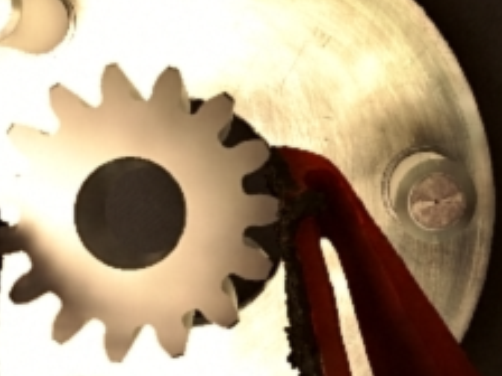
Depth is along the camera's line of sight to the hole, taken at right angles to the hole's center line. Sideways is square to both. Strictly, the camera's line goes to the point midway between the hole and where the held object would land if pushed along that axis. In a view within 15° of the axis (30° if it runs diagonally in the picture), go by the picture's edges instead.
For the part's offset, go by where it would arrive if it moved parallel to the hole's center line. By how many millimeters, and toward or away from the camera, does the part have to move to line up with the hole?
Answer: 5.8 mm away from the camera.
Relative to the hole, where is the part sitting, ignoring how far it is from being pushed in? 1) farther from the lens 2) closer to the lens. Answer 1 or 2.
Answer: 2
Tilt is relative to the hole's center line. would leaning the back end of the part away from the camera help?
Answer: yes
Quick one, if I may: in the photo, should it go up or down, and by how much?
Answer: Down, 2.7 mm
